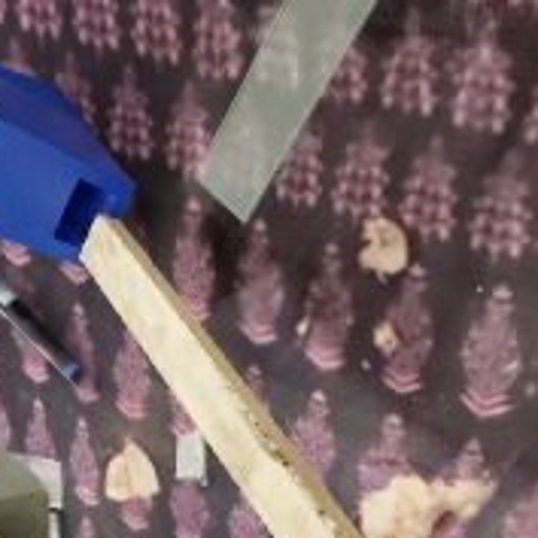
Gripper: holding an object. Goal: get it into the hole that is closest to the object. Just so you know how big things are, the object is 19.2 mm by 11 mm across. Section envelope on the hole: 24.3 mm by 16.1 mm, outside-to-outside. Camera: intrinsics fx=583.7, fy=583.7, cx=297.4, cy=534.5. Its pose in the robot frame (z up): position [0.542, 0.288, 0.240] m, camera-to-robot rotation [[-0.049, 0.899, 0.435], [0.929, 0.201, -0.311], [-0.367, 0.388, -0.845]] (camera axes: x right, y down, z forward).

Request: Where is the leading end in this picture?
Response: (100, 240)
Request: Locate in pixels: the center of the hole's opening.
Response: (84, 216)
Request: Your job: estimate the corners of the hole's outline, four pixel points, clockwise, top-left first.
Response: (78, 178), (116, 196), (88, 251), (51, 237)
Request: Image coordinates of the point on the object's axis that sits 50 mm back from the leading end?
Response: (158, 319)
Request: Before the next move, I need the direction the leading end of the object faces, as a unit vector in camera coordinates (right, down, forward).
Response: [-0.54, -0.76, 0.36]
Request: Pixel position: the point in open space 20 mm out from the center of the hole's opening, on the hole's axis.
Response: (107, 248)
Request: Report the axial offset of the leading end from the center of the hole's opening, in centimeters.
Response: 0.29 cm
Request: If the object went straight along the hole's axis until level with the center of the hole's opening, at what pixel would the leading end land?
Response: (96, 235)
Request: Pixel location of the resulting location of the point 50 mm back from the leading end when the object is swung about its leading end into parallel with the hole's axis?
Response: (159, 322)
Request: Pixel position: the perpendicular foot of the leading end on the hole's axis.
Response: (87, 221)
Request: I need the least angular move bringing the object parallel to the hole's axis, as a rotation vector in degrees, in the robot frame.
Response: [-1, 1, -1]
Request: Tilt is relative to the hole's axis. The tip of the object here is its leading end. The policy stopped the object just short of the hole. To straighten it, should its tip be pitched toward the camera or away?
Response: Its tip should be pitched toward the camera.
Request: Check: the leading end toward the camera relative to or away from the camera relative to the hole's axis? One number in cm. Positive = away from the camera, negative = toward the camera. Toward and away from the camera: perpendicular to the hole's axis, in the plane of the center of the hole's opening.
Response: 0.94
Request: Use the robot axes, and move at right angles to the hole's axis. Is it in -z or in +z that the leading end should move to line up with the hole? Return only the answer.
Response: +z
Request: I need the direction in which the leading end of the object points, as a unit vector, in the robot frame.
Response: [-0.50, -0.77, -0.40]
